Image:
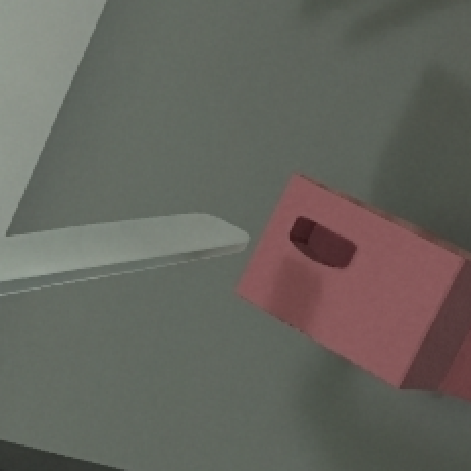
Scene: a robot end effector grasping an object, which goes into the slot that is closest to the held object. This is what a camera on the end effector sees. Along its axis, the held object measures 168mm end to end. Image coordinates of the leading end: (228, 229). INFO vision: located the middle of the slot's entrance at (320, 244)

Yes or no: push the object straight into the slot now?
No. Tilt the object's rear end 8 degrees up in the image and 10 degrees away from the camera, pivoting on its leading end. Shift the object 2.3 mm up in the image and 6.6 mm away from the camera. Then push it straight in.

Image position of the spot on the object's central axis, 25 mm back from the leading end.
(174, 238)

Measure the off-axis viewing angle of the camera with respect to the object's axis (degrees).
20

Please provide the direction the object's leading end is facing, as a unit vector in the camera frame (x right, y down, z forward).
[0.40, -0.04, 0.91]

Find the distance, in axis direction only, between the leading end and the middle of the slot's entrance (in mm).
54.8

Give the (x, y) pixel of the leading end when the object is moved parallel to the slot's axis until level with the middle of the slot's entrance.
(344, 262)
